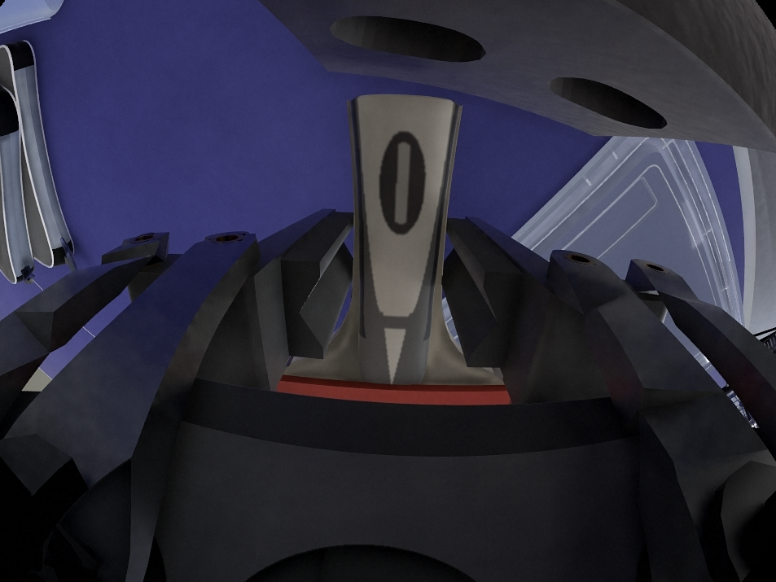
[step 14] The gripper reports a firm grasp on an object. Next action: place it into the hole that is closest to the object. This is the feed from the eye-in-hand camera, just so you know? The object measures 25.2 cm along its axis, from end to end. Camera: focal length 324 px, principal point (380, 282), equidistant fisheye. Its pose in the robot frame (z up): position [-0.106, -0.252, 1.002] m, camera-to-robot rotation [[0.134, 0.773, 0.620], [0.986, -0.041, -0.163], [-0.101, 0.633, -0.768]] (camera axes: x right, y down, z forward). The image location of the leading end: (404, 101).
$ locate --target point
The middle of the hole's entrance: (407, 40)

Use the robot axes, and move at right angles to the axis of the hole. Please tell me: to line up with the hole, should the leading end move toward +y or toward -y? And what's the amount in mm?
0.2 mm -y
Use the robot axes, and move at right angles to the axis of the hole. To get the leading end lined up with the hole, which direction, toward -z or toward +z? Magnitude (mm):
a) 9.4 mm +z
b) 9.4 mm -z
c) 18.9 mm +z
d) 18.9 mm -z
c
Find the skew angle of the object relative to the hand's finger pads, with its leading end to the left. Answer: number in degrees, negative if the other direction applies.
0.7
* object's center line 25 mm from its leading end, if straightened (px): (391, 178)
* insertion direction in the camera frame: [0.16, -0.91, -0.39]
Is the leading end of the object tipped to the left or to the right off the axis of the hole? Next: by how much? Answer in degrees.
7.6° left
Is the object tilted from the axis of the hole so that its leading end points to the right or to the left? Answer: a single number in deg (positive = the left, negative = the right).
7.6
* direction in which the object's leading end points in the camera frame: [0.03, -0.93, -0.36]
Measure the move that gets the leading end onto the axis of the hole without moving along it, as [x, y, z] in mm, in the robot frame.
[-5.9, -0.2, 18.9]
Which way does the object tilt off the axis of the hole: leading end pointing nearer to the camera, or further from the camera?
further
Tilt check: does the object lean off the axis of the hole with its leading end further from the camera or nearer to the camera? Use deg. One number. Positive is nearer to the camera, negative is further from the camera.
-2.0
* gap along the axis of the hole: 13.8 mm
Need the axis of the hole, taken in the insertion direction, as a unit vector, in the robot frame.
[-0.92, 0.26, -0.29]
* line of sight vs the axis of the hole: 70.1°
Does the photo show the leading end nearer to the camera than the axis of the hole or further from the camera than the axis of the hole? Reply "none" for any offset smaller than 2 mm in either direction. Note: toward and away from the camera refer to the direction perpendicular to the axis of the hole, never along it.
further
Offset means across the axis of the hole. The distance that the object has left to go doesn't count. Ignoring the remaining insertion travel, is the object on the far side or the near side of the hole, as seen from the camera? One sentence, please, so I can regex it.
It is on the far side.
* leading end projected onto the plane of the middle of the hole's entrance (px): (411, 61)
